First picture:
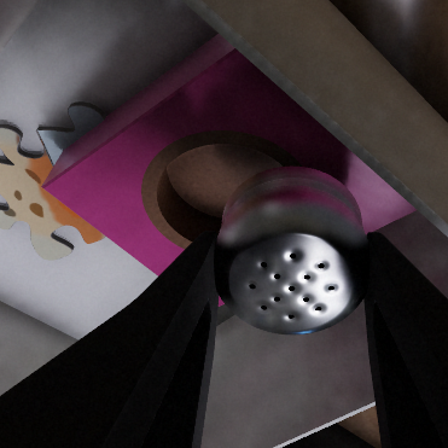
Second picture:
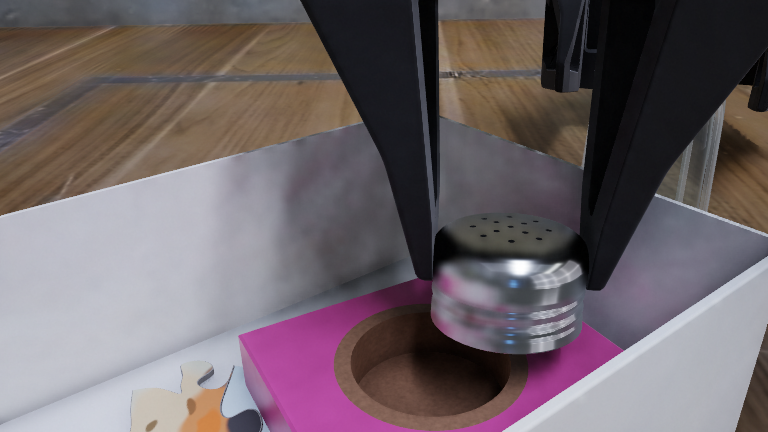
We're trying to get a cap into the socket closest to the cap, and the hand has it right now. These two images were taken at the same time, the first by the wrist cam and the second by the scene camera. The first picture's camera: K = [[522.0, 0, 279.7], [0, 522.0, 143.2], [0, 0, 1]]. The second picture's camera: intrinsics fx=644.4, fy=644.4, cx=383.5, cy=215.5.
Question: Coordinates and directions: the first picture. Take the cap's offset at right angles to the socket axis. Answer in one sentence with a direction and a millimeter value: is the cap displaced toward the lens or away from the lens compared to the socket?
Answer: It is displaced 4.0 mm toward the lens.
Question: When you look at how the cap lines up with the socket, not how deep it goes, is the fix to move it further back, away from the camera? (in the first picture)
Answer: Yes
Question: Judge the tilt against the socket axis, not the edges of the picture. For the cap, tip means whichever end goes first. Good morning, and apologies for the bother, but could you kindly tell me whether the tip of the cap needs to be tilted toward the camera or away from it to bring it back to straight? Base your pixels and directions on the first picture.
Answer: Toward
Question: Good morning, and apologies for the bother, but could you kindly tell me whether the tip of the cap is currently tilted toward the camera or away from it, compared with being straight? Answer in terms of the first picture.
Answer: Away
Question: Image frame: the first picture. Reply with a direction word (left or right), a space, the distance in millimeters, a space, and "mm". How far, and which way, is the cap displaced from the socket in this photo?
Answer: right 16.3 mm
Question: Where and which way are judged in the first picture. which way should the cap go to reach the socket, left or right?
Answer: left
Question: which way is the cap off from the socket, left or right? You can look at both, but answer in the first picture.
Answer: right
